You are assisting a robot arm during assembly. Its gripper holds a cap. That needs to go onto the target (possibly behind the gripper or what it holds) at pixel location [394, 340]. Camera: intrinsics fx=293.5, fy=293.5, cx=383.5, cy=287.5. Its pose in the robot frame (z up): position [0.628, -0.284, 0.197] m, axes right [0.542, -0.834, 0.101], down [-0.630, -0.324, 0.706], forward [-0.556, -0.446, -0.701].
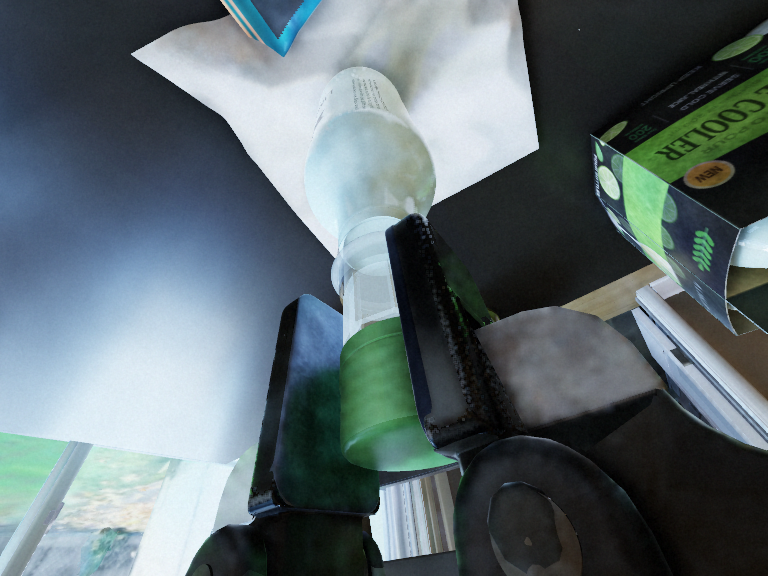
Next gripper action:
Shift the cap 2 mm left and 2 mm towards the camera. Then guide it straight on.

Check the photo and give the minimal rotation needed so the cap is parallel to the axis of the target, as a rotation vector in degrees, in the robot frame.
[1, 0, 0]

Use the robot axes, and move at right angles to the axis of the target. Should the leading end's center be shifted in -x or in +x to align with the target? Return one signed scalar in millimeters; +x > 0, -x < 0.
0

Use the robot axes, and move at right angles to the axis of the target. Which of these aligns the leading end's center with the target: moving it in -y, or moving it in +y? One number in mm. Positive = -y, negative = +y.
-2

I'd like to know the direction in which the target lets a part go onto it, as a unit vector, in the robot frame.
[0.00, 0.00, -1.00]

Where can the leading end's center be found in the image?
(404, 356)

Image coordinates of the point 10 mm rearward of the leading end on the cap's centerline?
(412, 405)

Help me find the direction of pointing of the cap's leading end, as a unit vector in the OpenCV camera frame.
[-0.09, -0.70, 0.71]

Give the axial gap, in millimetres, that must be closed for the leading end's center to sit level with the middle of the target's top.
3 mm

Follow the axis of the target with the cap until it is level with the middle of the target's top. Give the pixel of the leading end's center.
(402, 344)
